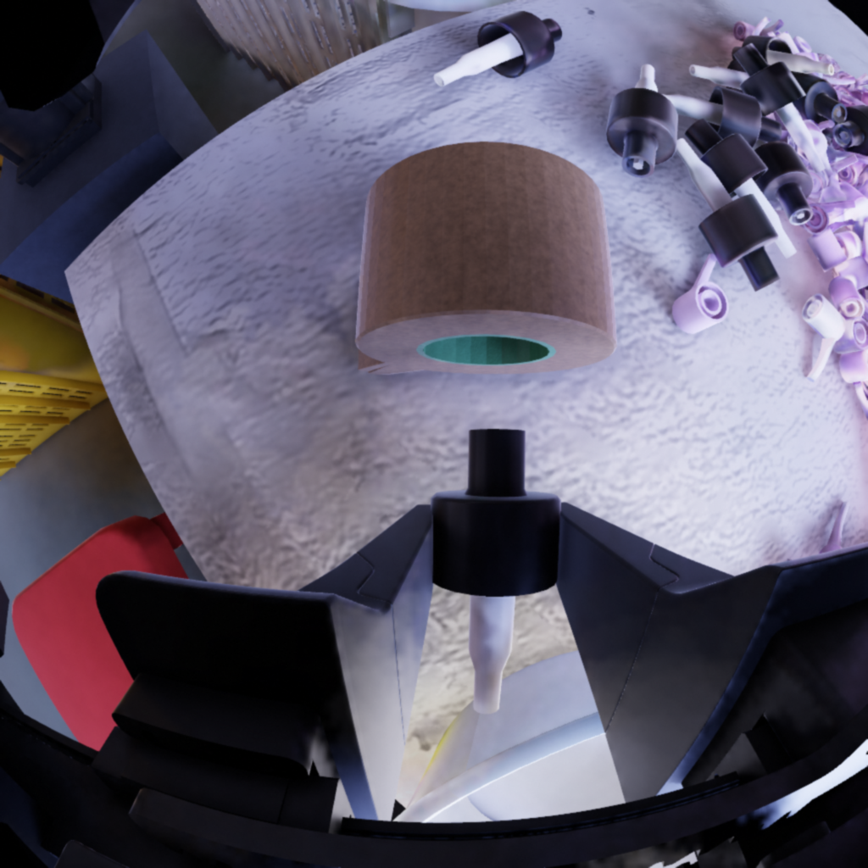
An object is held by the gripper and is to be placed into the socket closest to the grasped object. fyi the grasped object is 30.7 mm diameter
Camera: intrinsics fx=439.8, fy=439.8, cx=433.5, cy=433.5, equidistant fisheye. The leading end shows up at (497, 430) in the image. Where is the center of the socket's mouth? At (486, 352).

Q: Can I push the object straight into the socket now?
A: Not yet. Shift the object 2.9 mm to the left and 7.3 mm further from the camera. Then slide it straight in.
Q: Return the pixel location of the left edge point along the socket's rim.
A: (423, 352)
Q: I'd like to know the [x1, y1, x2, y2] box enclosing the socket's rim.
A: [423, 336, 549, 364]
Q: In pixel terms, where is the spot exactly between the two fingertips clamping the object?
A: (483, 524)
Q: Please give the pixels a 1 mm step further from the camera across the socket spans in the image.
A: 0.9
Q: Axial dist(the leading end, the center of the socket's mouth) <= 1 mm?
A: No
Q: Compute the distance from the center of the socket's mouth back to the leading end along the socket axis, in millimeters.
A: 20.5 mm
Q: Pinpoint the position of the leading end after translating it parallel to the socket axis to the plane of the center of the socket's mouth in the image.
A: (497, 345)
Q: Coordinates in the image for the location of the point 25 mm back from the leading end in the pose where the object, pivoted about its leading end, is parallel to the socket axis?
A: (493, 536)
